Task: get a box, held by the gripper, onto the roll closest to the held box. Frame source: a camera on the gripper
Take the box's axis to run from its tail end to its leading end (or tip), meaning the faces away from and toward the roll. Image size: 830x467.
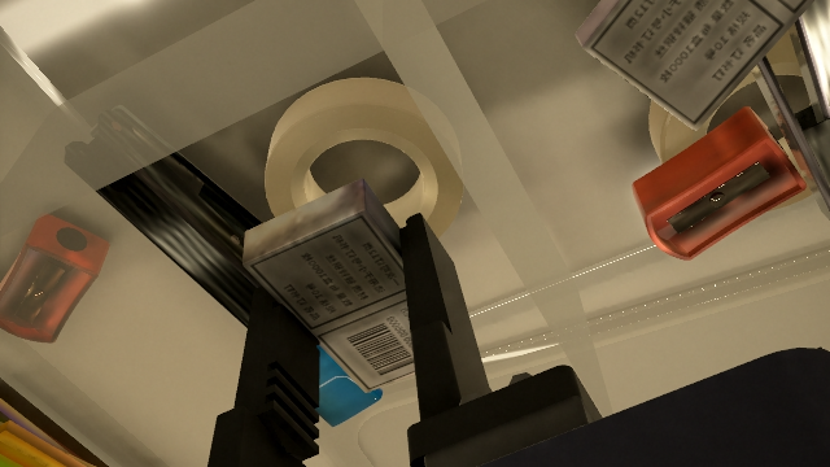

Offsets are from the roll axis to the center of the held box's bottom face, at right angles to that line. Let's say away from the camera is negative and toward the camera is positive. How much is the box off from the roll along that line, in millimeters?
-10.2 mm

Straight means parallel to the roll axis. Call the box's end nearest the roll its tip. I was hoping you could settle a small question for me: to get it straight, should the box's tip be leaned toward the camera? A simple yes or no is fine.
No

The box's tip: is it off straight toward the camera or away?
Toward, by 3°.

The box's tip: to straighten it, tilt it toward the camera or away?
Away, by 3°.

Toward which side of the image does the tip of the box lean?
Left
